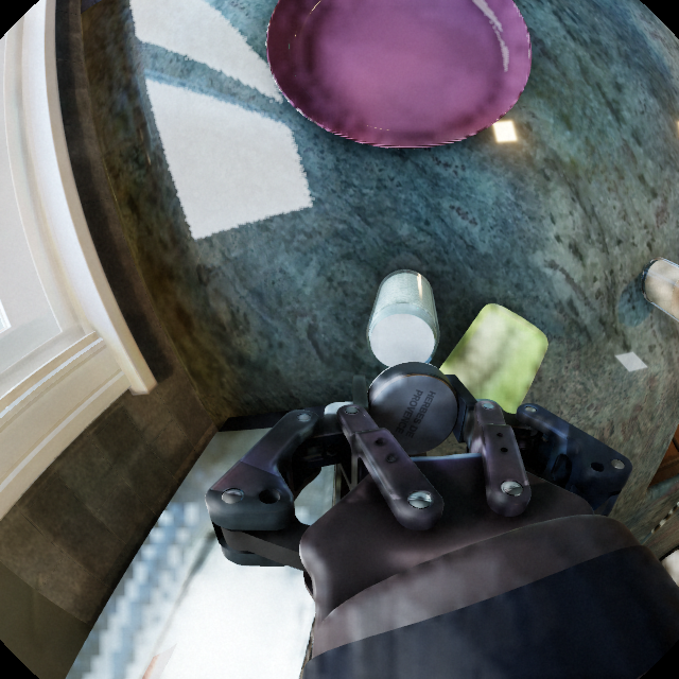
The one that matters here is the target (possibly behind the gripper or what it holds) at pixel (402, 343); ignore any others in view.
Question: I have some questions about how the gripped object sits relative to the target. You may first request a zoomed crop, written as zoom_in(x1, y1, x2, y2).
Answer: zoom_in(290, 270, 490, 470)
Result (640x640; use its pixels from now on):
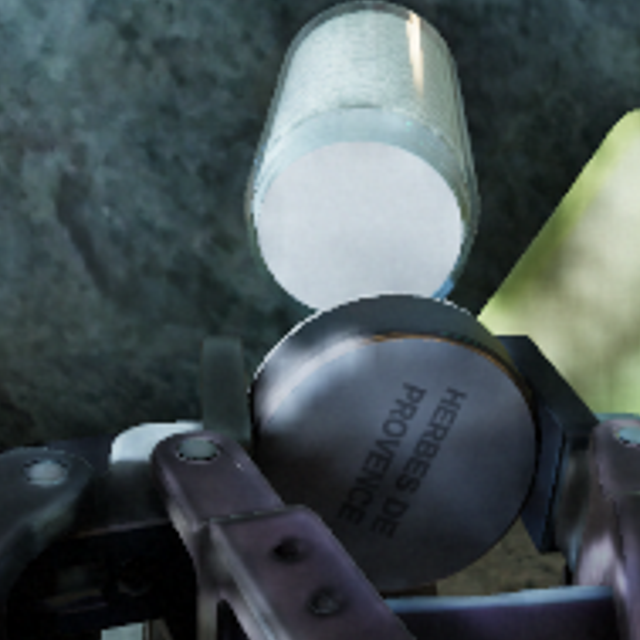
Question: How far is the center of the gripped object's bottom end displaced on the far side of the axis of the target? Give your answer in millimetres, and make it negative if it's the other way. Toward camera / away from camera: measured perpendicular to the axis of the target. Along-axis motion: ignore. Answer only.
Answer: 15.4
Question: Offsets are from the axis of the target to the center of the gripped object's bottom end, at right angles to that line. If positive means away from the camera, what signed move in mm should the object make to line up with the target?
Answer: -15.4 mm
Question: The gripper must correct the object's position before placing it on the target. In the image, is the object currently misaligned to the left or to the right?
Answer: To the right
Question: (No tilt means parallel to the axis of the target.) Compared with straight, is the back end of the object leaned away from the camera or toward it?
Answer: Toward the camera
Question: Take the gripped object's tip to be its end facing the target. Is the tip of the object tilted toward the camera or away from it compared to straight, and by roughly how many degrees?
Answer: Away from the camera, 12°
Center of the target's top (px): [359, 236]
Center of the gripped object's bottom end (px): [382, 426]
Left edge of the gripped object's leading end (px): [238, 429]
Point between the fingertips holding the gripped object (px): [364, 386]
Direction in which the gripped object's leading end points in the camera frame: [0.05, -0.27, 0.96]
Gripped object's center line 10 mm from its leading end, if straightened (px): [380, 468]
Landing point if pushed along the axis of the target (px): [386, 311]
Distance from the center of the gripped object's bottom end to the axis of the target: 16.3 mm
